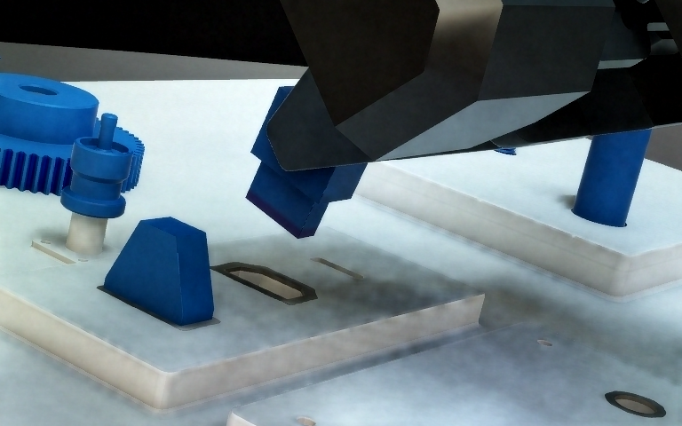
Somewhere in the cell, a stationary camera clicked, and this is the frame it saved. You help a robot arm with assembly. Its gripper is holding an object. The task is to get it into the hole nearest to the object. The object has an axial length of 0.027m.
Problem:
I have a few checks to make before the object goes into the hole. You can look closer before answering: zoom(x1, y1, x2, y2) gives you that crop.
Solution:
zoom(180, 110, 410, 340)
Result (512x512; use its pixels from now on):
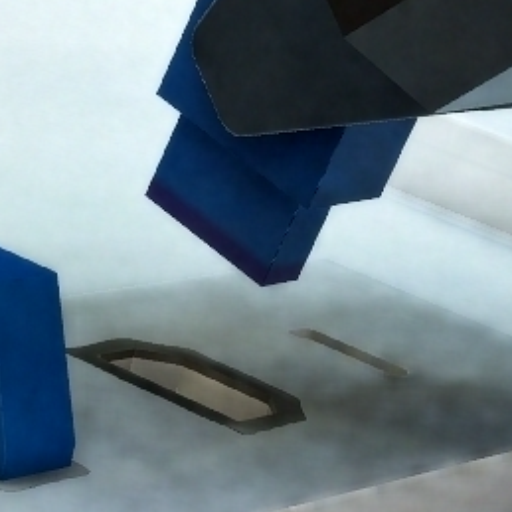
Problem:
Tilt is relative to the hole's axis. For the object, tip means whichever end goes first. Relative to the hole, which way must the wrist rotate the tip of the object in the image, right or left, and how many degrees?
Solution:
Right, 11 degrees
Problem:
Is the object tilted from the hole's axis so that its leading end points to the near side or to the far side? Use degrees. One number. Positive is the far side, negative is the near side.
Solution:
+9
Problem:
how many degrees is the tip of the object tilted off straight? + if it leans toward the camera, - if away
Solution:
-9°
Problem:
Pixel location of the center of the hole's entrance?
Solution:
(196, 382)
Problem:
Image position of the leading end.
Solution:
(226, 236)
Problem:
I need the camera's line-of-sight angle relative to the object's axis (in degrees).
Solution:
66
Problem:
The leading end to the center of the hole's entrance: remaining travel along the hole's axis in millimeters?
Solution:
15 mm
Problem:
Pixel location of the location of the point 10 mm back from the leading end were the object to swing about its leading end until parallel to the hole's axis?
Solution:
(249, 139)
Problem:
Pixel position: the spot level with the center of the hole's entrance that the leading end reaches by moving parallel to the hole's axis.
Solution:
(193, 381)
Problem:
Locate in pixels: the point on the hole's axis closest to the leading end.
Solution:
(229, 237)
